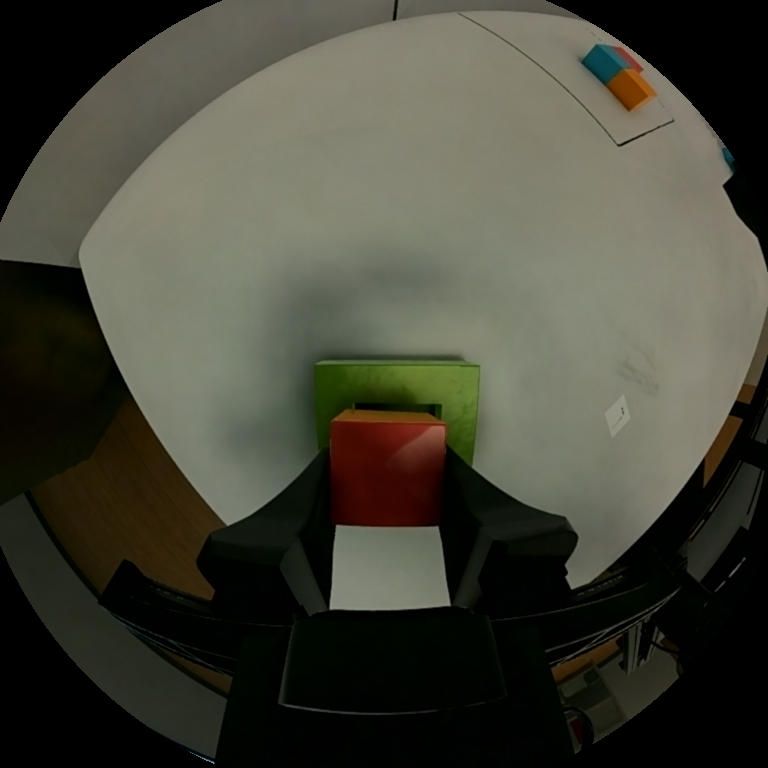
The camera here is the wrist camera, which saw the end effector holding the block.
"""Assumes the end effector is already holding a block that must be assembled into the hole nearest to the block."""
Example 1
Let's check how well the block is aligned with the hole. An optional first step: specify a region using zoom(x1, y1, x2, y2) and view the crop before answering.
zoom(300, 350, 520, 570)
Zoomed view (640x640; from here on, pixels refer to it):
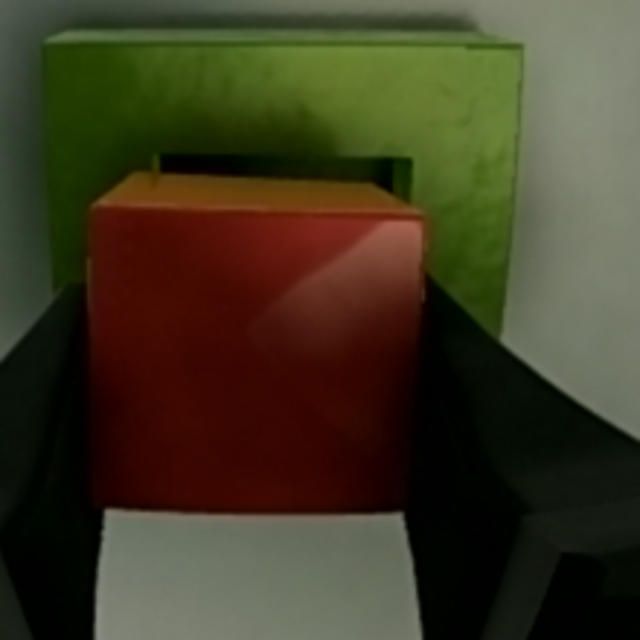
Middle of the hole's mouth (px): (281, 277)
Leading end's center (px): (250, 296)
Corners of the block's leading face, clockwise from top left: (131, 171), (374, 179), (361, 409), (128, 403)
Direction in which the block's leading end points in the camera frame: [-0.01, 0.01, 1.00]
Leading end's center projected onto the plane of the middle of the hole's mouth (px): (248, 277)
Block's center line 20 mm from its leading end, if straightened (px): (254, 348)
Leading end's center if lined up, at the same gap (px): (285, 296)
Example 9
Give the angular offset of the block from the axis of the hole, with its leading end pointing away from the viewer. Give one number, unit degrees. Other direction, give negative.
9
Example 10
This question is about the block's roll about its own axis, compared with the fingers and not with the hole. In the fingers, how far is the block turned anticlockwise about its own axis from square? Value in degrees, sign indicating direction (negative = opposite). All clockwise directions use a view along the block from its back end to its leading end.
-3
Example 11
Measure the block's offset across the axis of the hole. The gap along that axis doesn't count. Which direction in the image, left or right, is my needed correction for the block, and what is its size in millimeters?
Right, 5.8 mm
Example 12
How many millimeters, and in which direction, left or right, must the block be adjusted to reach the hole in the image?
5.8 mm, right
